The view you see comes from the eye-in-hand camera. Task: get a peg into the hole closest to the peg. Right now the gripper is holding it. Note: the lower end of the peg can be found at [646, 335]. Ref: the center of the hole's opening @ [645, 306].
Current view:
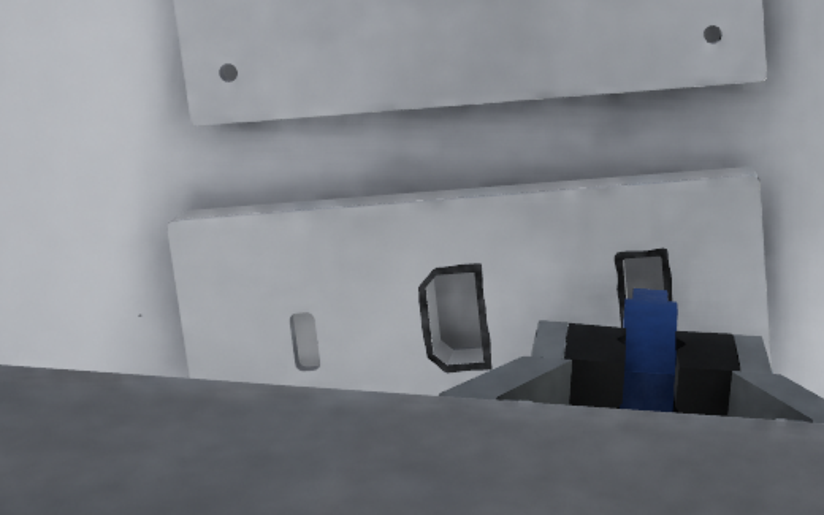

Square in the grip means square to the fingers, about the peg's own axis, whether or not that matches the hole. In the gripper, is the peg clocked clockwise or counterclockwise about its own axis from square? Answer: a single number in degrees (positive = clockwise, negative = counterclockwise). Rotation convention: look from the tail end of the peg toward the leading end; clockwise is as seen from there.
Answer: -1

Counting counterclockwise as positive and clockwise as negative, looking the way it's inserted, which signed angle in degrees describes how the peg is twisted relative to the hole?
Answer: -8°

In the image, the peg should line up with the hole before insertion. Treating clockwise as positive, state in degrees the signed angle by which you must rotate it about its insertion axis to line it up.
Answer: -8°

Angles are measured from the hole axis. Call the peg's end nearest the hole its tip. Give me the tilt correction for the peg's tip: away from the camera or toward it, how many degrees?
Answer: Away from the camera, 3°

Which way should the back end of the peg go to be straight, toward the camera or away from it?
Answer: Toward the camera, by 3°.

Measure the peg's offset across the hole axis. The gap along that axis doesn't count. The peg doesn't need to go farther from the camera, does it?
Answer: No, it doesn't.

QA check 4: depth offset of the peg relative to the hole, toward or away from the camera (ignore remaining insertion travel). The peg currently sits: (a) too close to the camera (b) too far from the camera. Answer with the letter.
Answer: b

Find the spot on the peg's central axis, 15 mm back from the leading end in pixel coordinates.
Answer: [646, 372]

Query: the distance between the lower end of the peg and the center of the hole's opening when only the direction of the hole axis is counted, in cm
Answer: 1.21

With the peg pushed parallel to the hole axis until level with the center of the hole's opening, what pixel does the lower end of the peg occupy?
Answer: [646, 314]

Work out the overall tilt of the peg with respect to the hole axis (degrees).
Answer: 4
